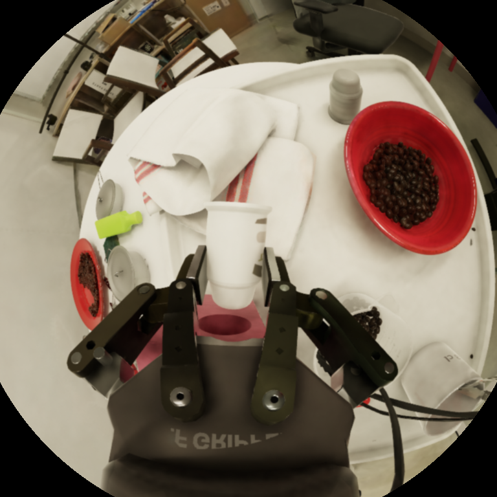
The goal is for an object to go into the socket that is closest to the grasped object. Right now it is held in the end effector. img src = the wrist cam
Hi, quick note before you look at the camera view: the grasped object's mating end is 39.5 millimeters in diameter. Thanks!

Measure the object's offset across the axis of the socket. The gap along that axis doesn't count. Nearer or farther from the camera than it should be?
nearer

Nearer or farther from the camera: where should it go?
farther

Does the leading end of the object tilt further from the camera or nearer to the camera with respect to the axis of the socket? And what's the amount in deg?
further, 8°

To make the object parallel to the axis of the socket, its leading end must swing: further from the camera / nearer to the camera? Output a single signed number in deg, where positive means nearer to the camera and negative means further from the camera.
8

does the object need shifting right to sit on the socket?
no

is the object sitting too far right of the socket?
yes
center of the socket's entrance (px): (224,323)
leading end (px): (232,303)
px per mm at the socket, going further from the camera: 0.5
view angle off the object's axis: 65°
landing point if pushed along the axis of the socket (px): (231,325)
